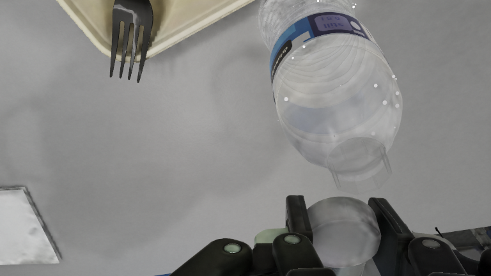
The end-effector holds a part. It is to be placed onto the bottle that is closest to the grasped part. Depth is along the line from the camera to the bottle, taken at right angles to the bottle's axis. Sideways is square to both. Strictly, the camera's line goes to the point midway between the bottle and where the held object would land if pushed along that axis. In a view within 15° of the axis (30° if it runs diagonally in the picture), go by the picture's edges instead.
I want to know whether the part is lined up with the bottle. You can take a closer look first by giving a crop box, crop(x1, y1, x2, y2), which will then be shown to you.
crop(240, 106, 410, 276)
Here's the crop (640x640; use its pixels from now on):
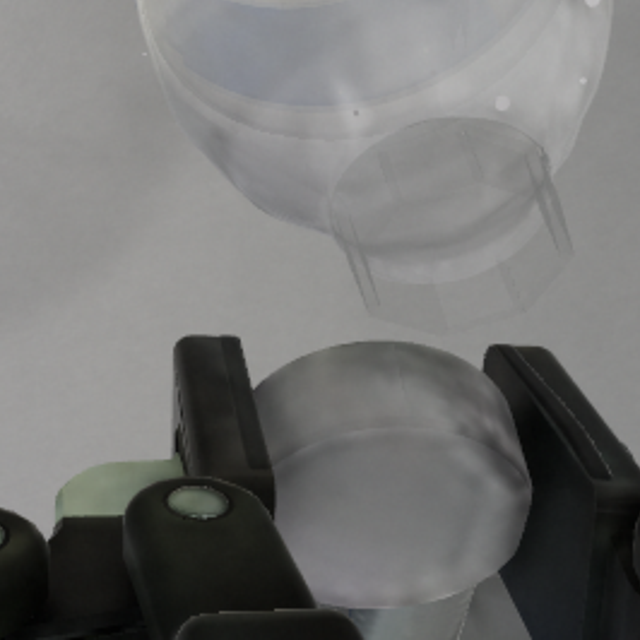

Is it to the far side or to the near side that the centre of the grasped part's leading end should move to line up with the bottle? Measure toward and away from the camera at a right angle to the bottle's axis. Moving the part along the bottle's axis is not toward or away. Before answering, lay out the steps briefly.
Leading end at (367, 433), bottle at (461, 258)
Gap along the axis ≈ 12.3 mm
Pushed straight on, it lands at (345, 348)
Its miss has a component of 57.7 px to the far side
Scale that way ≈ 6.26 px/mm
Offset = 57.7 / 6.26 = 9.2 mm
So: Near side

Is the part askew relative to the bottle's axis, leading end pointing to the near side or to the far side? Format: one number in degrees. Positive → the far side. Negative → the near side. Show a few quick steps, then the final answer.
If it were straight, the part would be seen about 52° from end-on
It's seen about 50° from end-on
Its back end leans 52 - 50 = 2° to the near side, so its leading end points to the far side
So: +2

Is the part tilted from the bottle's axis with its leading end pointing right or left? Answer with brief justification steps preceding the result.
Leading end at (367, 433)
10 mm back along its center line: (381, 509)
If it were straight, that would be at (387, 510)
The difference has a component of 5.0 px left
At about 10.01 px/mm, that's 5.0 / 10.01 = 0.5 mm
Its back end leans asin(0.5 / 10) = 3° that way, so its leading end points right
So: Right

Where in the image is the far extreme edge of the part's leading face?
(396, 517)

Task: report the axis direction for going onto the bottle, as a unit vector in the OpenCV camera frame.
[-0.02, -0.62, 0.79]

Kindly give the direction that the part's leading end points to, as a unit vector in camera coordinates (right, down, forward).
[0.04, -0.61, 0.79]

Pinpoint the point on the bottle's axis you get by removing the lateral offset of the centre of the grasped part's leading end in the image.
(491, 342)
